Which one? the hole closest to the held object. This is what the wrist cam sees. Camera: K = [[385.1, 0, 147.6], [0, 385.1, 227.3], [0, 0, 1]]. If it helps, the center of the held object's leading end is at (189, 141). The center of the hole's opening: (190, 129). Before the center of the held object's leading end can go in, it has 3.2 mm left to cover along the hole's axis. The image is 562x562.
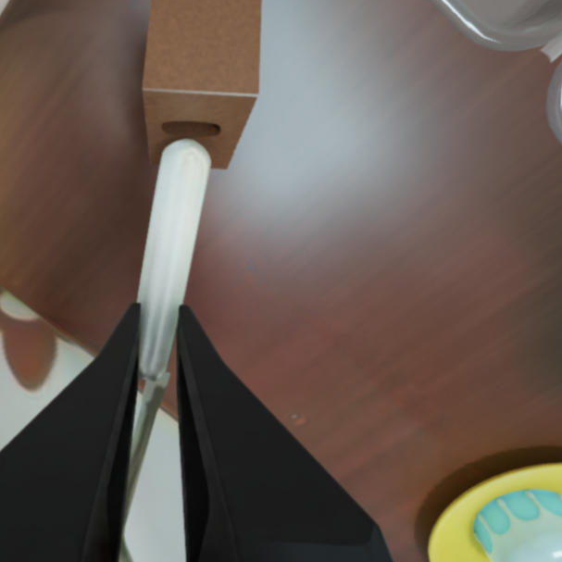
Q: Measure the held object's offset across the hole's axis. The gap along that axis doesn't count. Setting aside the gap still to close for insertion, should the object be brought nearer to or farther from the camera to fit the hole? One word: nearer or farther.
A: nearer
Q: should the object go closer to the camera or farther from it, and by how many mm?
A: closer to the camera, 3 mm
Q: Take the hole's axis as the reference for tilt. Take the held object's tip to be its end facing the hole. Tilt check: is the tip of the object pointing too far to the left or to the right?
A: right
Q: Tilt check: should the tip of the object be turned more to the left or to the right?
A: left
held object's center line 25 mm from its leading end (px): (176, 208)
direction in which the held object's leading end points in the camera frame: [0.20, -0.96, 0.21]
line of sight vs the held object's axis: 64°
